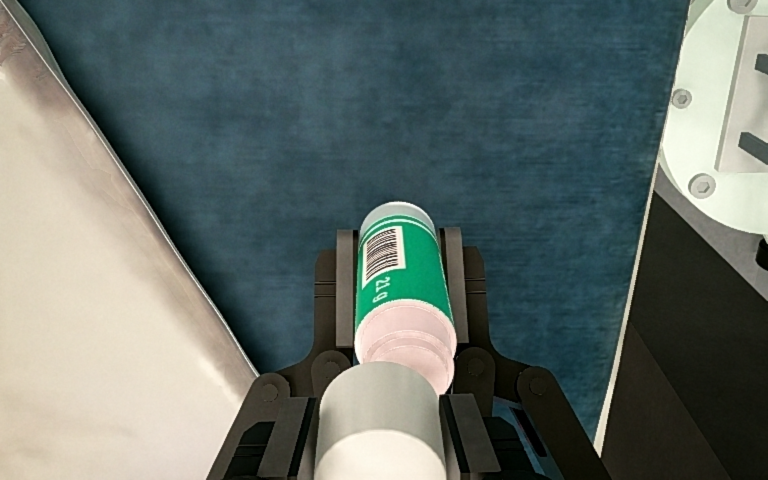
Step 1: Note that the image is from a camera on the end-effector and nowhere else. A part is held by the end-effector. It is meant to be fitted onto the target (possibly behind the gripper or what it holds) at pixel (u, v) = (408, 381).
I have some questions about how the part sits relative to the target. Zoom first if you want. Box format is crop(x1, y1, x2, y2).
crop(250, 260, 470, 480)
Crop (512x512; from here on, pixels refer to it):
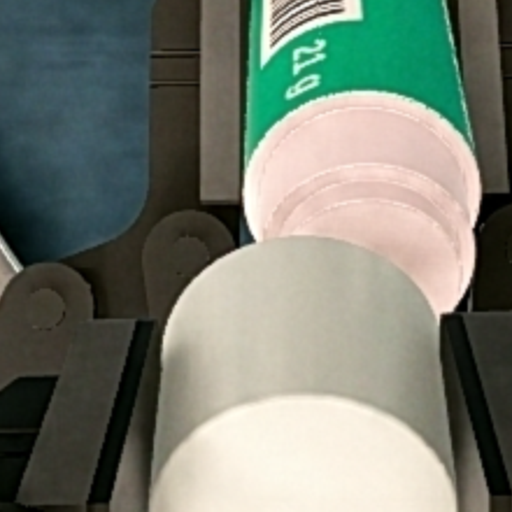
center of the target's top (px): (368, 281)
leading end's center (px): (302, 355)
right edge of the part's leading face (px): (443, 348)
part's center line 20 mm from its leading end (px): (303, 495)
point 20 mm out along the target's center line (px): (379, 408)
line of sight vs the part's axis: 34°
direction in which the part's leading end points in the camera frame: [-0.01, -0.37, 0.93]
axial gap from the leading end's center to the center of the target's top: 12.8 mm
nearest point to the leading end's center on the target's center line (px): (375, 359)
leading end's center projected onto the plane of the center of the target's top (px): (300, 278)
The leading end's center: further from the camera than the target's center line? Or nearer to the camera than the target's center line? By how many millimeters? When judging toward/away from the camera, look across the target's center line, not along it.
nearer, 0.9 mm
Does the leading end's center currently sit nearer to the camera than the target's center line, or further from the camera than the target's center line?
nearer
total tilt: 2°
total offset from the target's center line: 6.8 mm
